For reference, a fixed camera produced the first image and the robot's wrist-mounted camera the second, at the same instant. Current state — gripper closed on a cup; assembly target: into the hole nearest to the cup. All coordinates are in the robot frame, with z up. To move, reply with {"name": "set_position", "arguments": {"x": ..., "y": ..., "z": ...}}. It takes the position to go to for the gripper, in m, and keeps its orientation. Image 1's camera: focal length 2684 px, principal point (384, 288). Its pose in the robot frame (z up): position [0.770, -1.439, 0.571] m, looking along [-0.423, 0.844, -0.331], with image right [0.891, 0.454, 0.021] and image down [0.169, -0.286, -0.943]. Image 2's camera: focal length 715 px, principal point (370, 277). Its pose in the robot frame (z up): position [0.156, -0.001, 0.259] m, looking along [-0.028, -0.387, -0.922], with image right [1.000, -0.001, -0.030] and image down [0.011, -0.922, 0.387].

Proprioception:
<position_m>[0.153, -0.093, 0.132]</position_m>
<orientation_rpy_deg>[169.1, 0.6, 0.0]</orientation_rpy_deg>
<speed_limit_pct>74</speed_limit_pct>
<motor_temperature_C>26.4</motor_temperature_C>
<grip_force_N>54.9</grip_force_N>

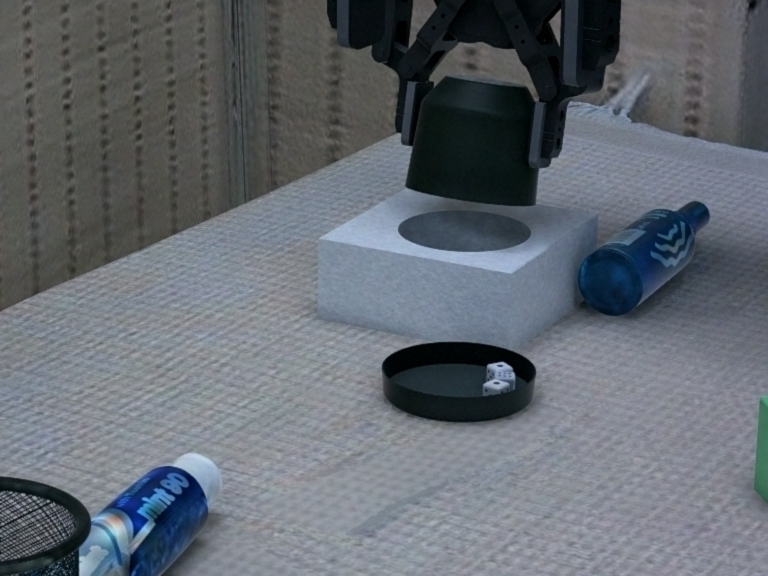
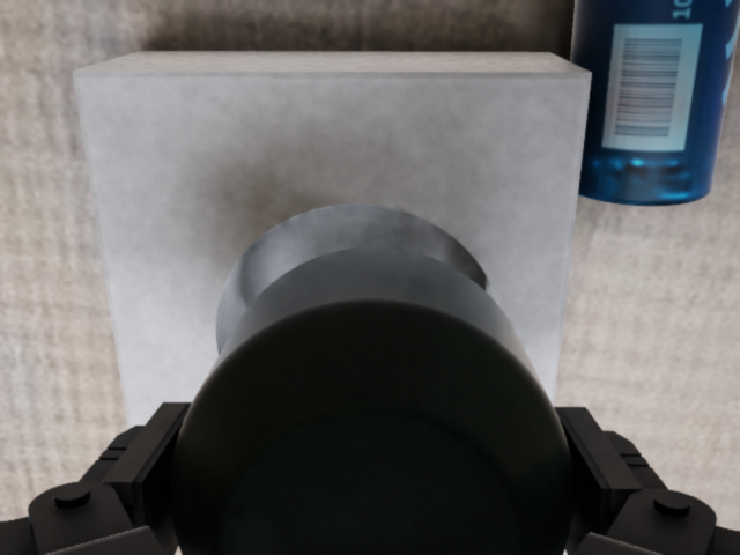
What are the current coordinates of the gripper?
[0.153, -0.093, 0.132]

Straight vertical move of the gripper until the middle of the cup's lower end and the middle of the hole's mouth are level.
{"name": "set_position", "arguments": {"x": 0.153, "y": -0.093, "z": 0.108}}

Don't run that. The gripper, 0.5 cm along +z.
{"name": "set_position", "arguments": {"x": 0.153, "y": -0.093, "z": 0.137}}
